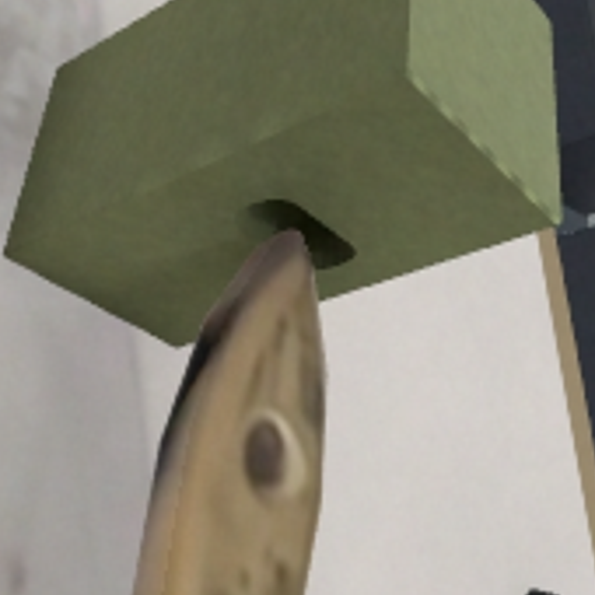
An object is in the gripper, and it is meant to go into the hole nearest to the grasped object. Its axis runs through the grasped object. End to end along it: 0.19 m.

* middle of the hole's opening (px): (294, 236)
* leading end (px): (287, 235)
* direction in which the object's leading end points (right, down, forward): [0.09, -0.81, 0.58]
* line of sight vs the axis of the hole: 58 degrees
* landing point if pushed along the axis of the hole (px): (288, 222)
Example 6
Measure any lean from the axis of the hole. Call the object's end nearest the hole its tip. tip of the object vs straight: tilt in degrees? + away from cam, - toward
+4°
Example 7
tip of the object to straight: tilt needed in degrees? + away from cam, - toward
-4°
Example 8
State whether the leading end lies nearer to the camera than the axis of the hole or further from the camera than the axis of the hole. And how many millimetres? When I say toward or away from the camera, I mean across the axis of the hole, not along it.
nearer, 3.4 mm
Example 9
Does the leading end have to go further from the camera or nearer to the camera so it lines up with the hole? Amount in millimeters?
further, 3.4 mm
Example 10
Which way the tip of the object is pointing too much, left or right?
It points too much to the right.
